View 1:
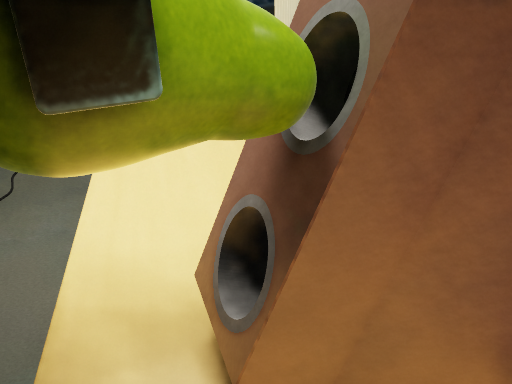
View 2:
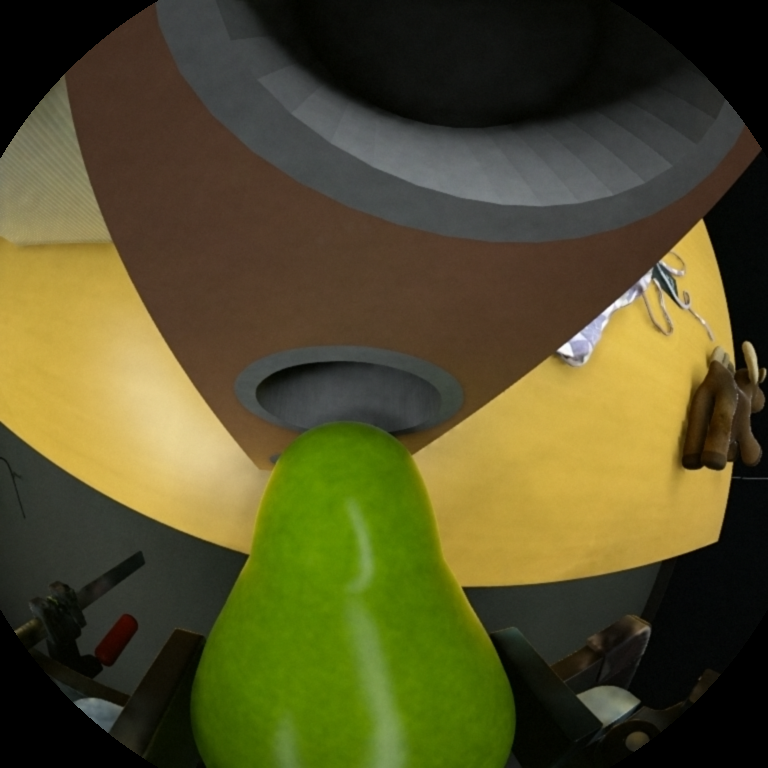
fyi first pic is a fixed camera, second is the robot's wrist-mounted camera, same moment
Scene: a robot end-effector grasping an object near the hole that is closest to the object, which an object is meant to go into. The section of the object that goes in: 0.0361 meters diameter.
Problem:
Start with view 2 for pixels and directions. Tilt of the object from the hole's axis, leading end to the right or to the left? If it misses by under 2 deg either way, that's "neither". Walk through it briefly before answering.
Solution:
Leading end at (348, 426)
50 mm back along its center line: (349, 656)
If it were straight, that would be at (346, 661)
The difference has a component of 4.0 px to the right
At about 5.04 px/mm, that's 4.0 / 5.04 = 0.8 mm
Its rear end leans asin(0.8 / 50) = 1° that way, so its leading end points to the left
So: neither
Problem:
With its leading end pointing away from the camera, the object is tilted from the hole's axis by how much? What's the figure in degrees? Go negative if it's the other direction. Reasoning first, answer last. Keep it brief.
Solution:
If it were straight, the object would be seen about 72° from end-on
It's seen about 75° from end-on
Its rear end leans 75 - 72 = 3° further from the camera, so its leading end points nearer to the camera
So: -3
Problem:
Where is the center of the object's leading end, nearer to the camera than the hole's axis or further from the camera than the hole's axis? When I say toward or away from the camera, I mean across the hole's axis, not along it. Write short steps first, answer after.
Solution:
View 2: leading end at (348, 426), hole at (348, 407)
View 1: leading end at (306, 90), hole at (318, 76)
Let g be the gap along the axis, d the offset away from view 2's camera, and s the offset to the right in view 2
s ≈ 0.0 mm
In view 2 it looks 3.9 mm out along the axis: 0.93 g + 0.36 d = 3.9
In view 1 it looks 4.7 mm across the axis (down is positive): 1.0 d + 0.03 s = 4.7
Solving: g = 2.4 mm, d = 4.7 mm
So: further
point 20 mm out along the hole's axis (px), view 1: (256, 56)
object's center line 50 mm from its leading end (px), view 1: (131, 48)
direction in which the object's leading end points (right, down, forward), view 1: [0.89, 0.12, 0.43]
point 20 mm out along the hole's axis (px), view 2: (345, 510)
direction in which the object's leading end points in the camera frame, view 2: [-0.01, -0.92, 0.38]
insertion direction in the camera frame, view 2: [0.00, -0.90, 0.44]
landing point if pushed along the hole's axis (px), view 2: (348, 415)
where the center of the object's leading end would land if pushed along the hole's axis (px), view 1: (313, 92)
